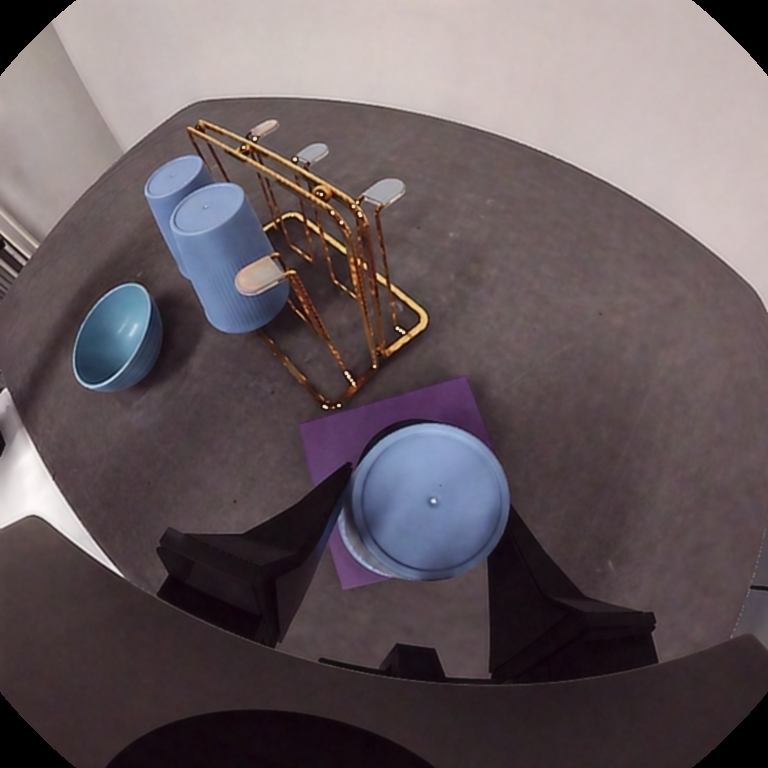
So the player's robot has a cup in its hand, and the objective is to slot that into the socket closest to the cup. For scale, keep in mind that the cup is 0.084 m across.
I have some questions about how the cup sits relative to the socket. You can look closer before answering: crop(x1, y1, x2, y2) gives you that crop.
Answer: crop(280, 360, 590, 670)
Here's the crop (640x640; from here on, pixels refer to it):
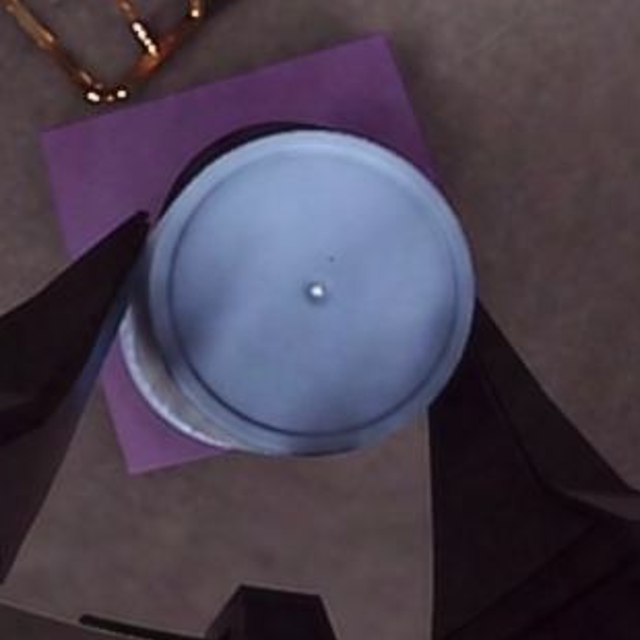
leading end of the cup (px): (253, 318)
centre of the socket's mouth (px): (285, 246)
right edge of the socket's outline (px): (411, 241)
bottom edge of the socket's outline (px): (286, 373)
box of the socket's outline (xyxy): [155, 121, 411, 373]
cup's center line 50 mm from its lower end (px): (273, 310)
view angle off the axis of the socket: 5°
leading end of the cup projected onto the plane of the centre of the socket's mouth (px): (253, 317)
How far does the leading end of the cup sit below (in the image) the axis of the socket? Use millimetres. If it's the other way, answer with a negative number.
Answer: 23.8
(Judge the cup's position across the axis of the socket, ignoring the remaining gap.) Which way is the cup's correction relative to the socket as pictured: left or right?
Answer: Right
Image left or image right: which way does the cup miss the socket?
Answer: Image left
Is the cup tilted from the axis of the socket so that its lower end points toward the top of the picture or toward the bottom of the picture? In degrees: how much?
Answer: down, 5°
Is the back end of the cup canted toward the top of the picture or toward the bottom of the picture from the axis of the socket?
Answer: up
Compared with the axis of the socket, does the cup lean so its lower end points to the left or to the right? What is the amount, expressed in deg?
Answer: left, 5°
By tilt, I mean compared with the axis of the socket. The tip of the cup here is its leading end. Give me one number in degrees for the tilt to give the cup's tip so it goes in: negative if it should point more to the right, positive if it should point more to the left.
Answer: -5°
